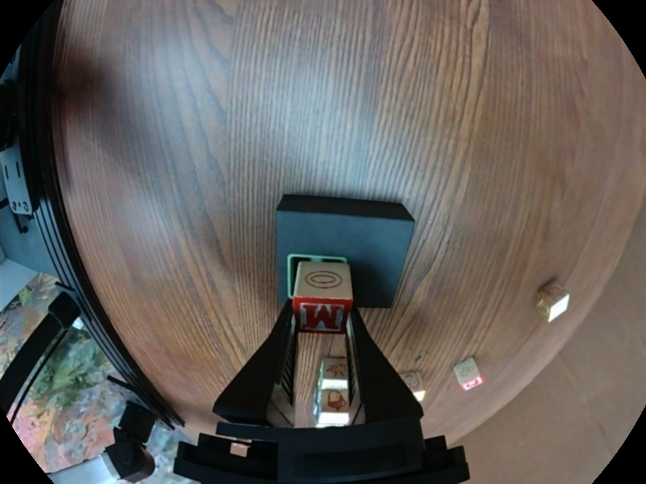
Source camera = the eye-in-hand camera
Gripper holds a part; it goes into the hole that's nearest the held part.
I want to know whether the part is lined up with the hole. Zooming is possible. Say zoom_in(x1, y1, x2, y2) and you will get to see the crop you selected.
zoom_in(260, 230, 380, 350)
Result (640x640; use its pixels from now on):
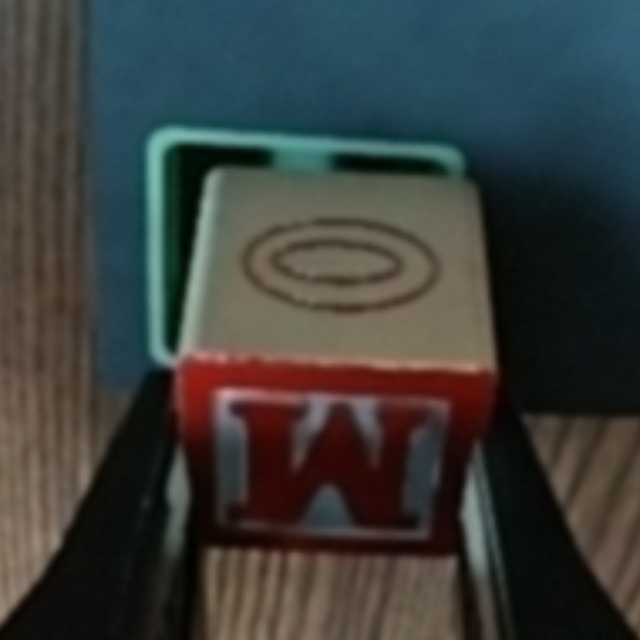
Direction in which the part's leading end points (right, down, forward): [0.02, -0.54, 0.84]
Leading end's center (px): x=337, y=271
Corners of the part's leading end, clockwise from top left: x=206, y=161, x=480, y=175, x=453, y=365, x=210, y=354
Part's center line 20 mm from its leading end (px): x=333, y=396
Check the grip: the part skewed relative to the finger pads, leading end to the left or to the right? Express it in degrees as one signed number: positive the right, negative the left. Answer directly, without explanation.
+1
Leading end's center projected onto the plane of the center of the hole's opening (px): x=337, y=264
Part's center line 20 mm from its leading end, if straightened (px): x=335, y=388
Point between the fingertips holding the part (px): x=328, y=412
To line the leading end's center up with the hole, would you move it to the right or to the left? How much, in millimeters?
4.6 mm left
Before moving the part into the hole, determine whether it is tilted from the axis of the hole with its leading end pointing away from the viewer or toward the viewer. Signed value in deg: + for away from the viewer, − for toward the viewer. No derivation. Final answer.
-4
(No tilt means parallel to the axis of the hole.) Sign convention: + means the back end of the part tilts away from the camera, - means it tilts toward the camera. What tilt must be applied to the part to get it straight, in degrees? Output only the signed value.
-4
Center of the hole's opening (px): x=298, y=264
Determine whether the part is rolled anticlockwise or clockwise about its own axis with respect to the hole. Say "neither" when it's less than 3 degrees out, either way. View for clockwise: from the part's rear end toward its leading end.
neither
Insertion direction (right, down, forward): [0.01, -0.49, 0.87]
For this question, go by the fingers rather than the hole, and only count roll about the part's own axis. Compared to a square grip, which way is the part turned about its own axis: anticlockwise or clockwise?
Clockwise
